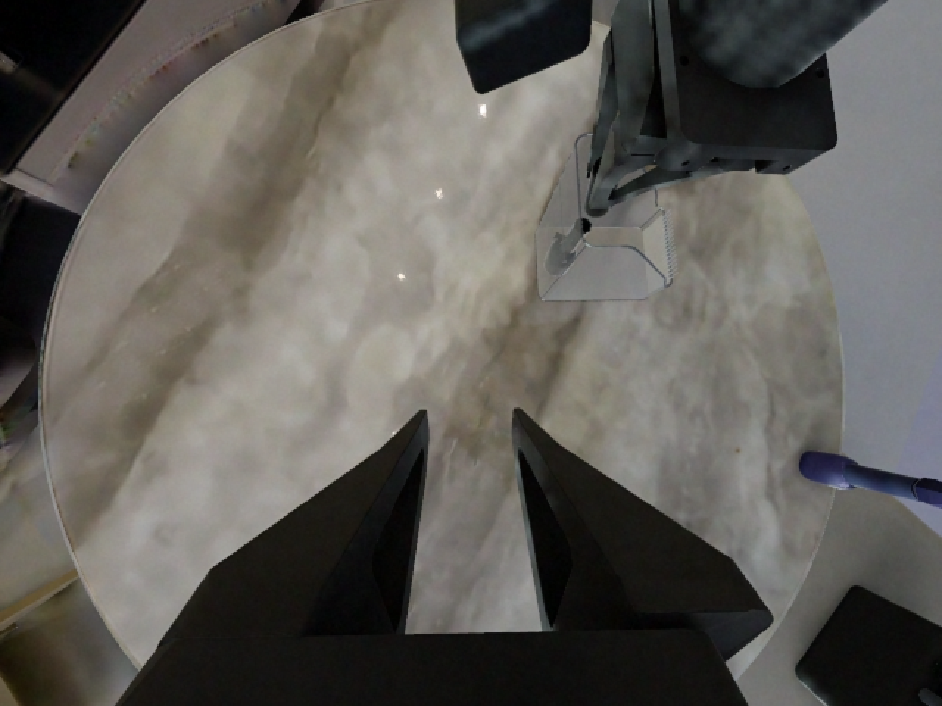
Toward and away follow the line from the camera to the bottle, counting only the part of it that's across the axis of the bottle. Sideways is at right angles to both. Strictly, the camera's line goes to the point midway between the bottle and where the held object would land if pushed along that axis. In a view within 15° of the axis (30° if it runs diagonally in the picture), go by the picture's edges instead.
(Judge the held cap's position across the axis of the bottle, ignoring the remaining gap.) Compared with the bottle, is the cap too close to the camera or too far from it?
Too far
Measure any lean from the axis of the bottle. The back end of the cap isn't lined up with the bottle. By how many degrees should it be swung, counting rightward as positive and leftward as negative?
+12°
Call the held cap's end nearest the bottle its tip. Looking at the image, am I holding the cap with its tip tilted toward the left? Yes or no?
No
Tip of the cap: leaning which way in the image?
Right
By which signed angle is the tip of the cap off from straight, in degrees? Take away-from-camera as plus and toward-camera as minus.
+14°
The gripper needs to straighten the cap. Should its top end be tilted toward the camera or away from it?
away
